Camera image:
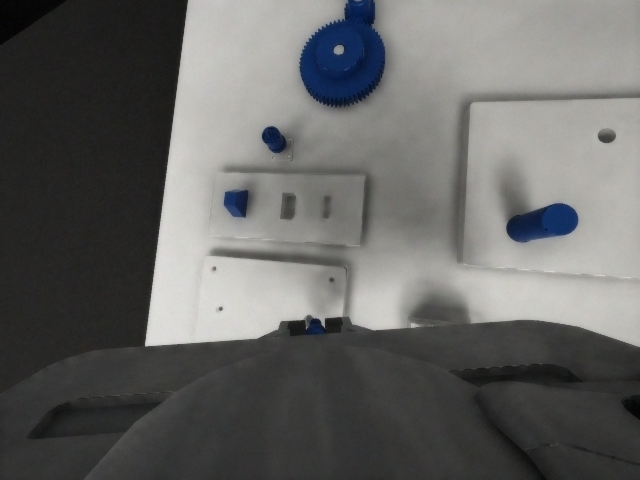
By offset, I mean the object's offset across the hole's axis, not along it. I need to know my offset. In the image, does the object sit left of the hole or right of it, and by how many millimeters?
Right of it, 6.7 mm
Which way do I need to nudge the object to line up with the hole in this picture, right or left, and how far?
Left, 6.7 mm
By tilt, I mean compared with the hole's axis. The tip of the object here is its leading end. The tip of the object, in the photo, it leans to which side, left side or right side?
left
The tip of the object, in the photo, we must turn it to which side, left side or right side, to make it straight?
right
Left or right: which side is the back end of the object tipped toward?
Right
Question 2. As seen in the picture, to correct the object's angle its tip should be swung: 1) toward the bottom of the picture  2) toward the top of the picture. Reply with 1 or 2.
1
